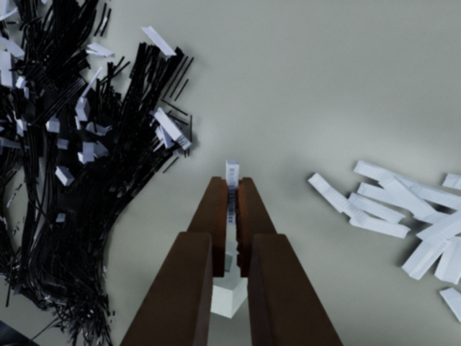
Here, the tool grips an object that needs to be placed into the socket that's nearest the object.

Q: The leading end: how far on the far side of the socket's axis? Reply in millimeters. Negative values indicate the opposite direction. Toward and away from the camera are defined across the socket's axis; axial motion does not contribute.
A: -0.5
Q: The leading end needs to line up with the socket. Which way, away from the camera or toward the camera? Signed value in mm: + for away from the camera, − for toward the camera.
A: 0.5
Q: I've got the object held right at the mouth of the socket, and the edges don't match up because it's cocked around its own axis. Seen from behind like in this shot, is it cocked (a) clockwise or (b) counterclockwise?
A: b
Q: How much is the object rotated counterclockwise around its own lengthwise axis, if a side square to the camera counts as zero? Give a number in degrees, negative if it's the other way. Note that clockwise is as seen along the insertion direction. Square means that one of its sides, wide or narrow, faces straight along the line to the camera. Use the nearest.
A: 6
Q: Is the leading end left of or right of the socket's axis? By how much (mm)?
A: 2.6 mm right
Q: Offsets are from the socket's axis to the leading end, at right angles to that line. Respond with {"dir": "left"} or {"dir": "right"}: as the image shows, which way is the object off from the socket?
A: {"dir": "right"}
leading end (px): (230, 219)
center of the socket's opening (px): (224, 260)
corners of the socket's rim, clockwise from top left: (220, 250), (233, 253), (229, 272), (214, 268)
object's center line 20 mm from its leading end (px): (231, 185)
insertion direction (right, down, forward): [-0.03, 0.90, 0.43]
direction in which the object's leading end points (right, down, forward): [-0.03, 0.91, 0.41]
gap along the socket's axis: 33.0 mm
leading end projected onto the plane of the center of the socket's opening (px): (228, 261)
